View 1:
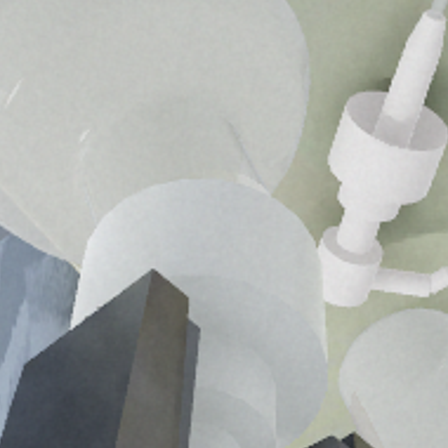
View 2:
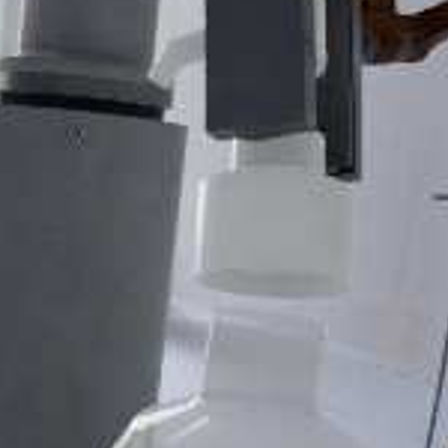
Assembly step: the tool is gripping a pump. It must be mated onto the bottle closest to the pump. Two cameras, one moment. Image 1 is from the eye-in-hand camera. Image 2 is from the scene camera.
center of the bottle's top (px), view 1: (163, 168)
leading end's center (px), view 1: (203, 273)
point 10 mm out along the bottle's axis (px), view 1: (186, 221)
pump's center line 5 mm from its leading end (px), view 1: (199, 306)
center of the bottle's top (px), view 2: (258, 403)
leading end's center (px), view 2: (274, 287)
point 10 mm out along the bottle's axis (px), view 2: (267, 342)
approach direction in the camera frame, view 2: [-0.10, 0.97, 0.22]
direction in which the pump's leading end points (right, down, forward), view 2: [-0.06, 0.99, -0.13]
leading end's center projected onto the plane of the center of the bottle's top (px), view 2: (256, 401)
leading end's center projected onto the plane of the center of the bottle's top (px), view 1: (157, 169)
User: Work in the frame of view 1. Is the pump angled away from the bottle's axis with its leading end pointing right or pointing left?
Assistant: right
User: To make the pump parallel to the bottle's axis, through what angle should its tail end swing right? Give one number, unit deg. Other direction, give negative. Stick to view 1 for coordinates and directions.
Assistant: 19
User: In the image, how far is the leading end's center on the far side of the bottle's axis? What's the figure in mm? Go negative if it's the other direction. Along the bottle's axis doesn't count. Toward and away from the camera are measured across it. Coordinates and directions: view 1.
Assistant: -0.2
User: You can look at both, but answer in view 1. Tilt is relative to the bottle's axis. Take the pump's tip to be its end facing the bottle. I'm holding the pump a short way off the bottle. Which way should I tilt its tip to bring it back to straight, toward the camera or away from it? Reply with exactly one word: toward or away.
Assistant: toward
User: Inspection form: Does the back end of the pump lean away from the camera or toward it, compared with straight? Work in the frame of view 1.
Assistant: The back end leans 8° toward the camera.
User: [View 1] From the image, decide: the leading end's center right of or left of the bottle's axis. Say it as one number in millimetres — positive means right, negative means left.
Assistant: -0.6
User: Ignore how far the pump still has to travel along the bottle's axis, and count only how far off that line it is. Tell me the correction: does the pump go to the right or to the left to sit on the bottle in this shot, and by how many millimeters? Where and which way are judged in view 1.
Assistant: To the right, 0.6 millimeters
